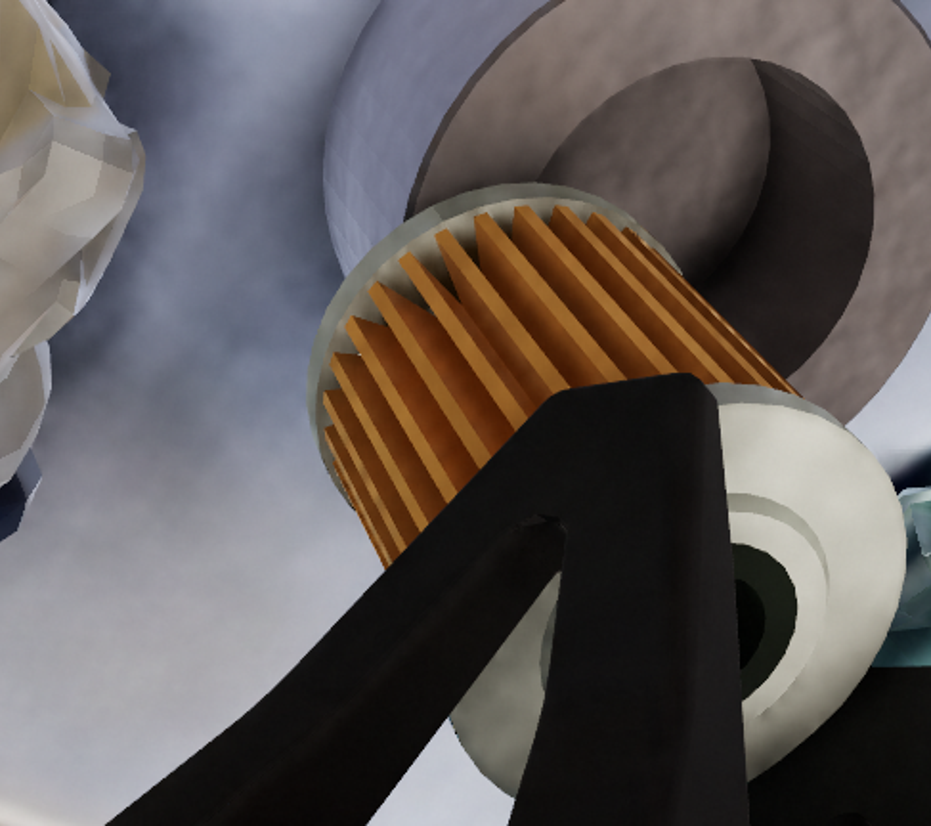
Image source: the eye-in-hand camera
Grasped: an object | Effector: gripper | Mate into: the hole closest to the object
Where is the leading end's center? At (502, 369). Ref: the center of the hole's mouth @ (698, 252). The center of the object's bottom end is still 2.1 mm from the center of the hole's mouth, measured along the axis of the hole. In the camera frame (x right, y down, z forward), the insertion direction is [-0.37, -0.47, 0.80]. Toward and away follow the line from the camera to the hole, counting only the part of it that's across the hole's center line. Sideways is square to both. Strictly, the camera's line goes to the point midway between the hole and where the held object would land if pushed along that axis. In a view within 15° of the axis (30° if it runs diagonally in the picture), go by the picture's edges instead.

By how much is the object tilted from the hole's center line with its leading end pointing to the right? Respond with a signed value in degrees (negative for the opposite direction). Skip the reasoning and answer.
1

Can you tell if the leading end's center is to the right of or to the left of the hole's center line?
left
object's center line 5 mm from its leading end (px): (518, 391)
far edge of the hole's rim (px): (796, 370)
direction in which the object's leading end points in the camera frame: [-0.37, -0.48, 0.80]
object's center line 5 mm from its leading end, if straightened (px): (518, 391)
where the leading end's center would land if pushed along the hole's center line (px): (496, 361)
